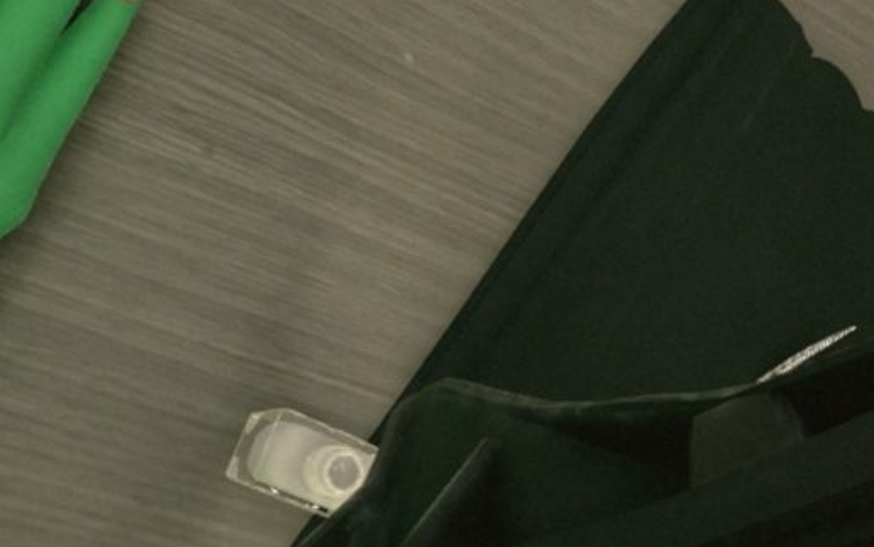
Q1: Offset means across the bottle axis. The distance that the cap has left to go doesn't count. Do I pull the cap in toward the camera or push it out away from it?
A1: Pull it in toward the camera, 4.0 mm.
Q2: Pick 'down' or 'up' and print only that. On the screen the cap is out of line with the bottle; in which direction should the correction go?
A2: down
